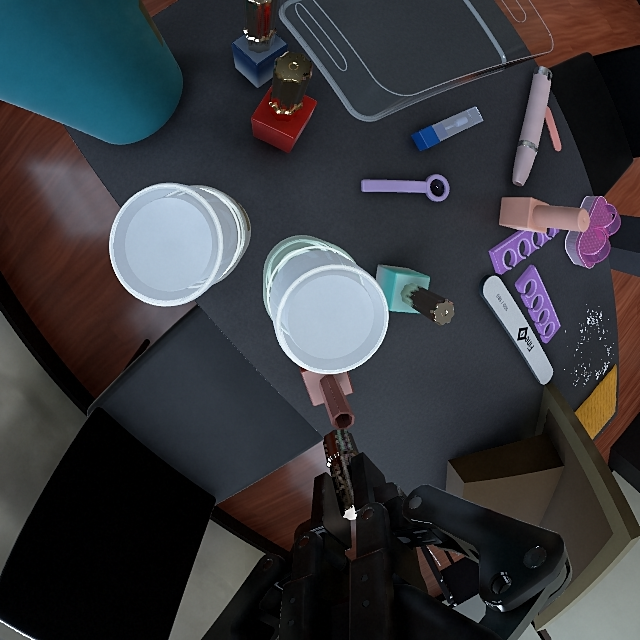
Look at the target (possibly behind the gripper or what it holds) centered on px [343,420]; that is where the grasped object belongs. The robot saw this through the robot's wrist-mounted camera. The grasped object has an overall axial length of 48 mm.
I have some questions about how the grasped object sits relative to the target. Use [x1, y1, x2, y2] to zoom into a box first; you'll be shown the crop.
[280, 400, 410, 530]
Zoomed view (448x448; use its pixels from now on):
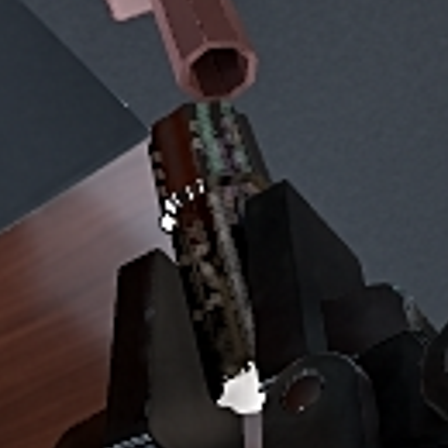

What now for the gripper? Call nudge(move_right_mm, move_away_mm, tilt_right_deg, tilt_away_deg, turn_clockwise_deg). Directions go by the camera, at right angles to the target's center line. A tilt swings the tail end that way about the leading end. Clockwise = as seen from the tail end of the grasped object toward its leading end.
nudge(6.6, -6.6, 2, -9, 0)
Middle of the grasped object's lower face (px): [198, 134]
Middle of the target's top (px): [218, 72]
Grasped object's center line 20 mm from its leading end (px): [226, 231]
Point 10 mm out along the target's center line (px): [233, 109]
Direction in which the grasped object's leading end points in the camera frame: [-0.17, -0.45, 0.88]
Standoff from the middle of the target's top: 5 mm
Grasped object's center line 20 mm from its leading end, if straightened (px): [226, 217]
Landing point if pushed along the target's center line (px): [191, 114]
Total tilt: 9°
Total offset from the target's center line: 9 mm
